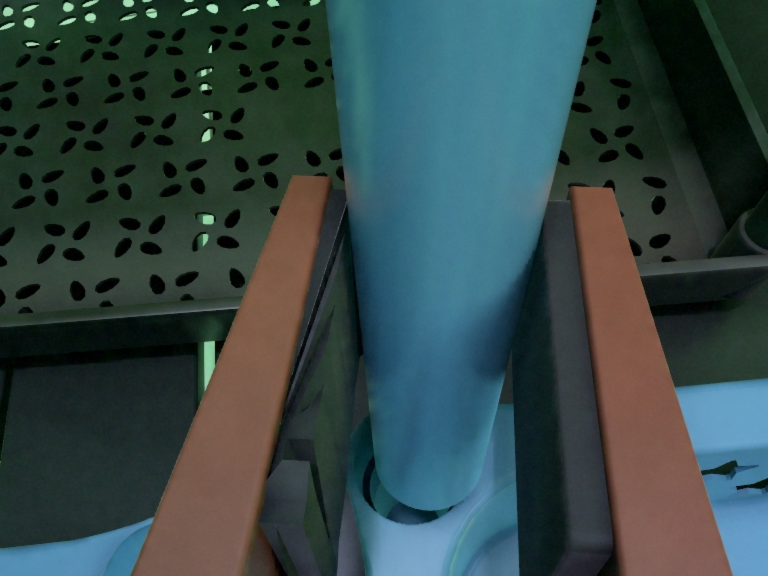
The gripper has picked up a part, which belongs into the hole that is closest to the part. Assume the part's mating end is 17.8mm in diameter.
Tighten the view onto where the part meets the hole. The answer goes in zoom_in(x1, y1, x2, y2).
zoom_in(220, 176, 620, 576)
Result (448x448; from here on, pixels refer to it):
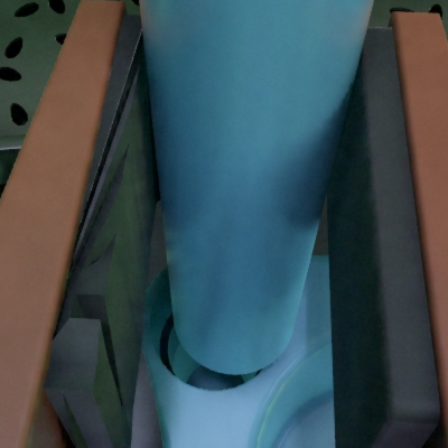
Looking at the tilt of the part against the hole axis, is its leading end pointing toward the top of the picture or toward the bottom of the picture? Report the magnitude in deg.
12 degrees down
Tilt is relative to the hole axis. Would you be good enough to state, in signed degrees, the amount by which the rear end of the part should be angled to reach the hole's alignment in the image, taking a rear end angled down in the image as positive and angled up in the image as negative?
+12°
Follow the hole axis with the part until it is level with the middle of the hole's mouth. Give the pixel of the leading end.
(232, 324)
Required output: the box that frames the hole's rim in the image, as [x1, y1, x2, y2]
[150, 260, 278, 389]
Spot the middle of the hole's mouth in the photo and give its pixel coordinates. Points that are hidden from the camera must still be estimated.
(214, 322)
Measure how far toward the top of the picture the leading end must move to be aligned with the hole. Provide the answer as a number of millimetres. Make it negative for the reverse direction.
0
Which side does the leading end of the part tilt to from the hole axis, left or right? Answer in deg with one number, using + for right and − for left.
-1
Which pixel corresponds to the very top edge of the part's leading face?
(230, 267)
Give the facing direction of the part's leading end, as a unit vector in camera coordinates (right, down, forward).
[0.02, 0.65, 0.76]
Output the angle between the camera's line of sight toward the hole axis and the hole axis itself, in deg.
14
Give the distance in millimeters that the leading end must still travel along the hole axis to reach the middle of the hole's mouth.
Unclear from nearly end-on: about 0 to 7 mm. A side view would settle it.
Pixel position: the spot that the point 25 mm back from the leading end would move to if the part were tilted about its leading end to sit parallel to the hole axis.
(237, 267)
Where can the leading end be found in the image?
(233, 320)
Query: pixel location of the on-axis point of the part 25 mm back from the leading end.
(239, 227)
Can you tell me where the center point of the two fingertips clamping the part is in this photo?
(250, 107)
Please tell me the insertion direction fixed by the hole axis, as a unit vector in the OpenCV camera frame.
[0.04, 0.48, 0.88]
